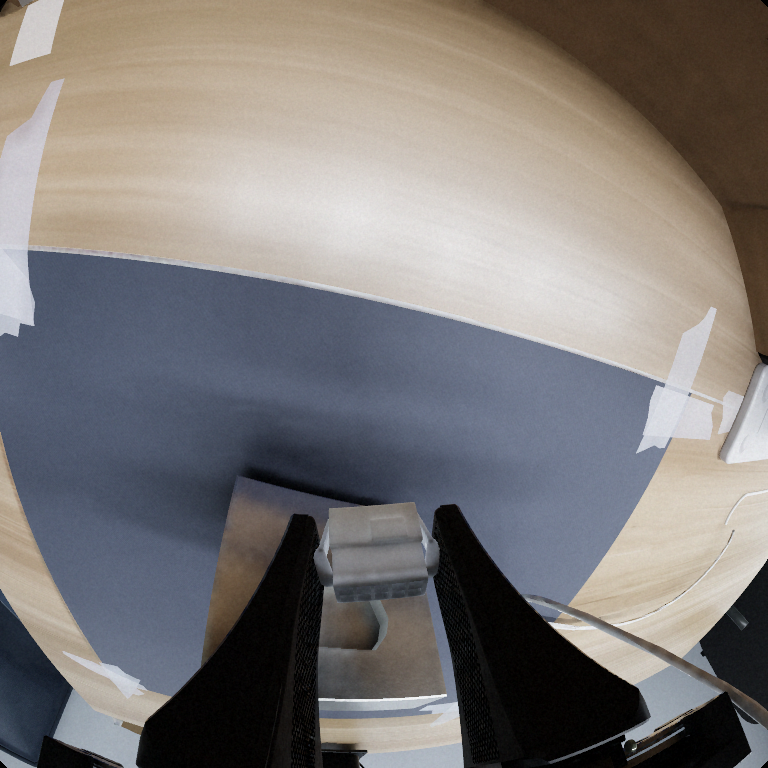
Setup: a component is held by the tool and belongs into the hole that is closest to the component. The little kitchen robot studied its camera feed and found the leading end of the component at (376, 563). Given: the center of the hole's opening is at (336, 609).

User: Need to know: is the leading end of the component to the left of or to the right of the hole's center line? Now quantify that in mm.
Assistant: 0.0 mm

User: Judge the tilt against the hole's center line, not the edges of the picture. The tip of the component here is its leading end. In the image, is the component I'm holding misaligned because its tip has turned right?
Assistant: Yes

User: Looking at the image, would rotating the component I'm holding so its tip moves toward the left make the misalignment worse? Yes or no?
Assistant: No

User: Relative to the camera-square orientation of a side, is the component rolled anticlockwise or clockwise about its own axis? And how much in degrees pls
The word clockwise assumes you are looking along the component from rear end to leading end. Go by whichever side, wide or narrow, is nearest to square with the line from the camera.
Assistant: anticlockwise, 4.4°

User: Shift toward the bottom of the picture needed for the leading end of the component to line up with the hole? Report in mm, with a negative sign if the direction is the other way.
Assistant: -0.1

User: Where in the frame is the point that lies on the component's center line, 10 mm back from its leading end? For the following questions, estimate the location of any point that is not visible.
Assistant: (376, 544)

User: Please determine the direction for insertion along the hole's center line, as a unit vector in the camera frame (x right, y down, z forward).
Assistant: [-0.41, 0.79, 0.46]

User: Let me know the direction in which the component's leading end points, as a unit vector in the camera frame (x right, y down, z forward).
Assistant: [0.00, 0.85, 0.52]

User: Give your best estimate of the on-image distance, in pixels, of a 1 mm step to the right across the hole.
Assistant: 2.9

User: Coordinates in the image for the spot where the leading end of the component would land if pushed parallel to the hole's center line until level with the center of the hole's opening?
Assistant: (336, 609)

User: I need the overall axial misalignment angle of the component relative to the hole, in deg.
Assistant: 24.0°
